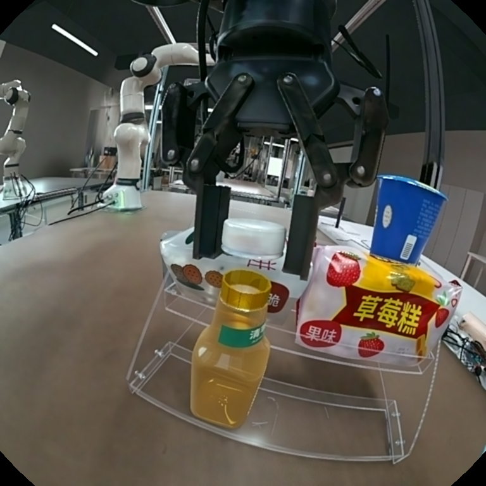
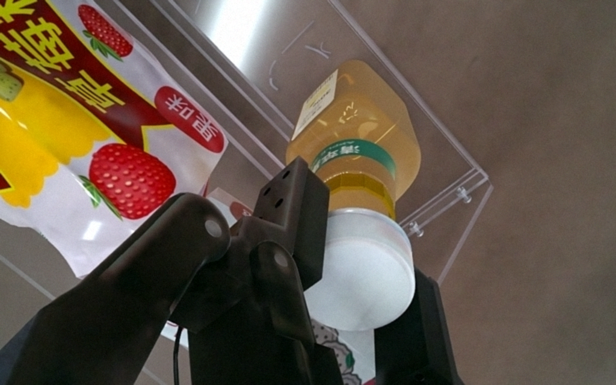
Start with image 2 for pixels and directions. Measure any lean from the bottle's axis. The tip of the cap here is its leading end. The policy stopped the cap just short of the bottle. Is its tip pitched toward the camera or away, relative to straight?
Its tip is pitched toward the camera.

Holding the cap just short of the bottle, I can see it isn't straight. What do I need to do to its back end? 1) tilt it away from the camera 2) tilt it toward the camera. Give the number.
2
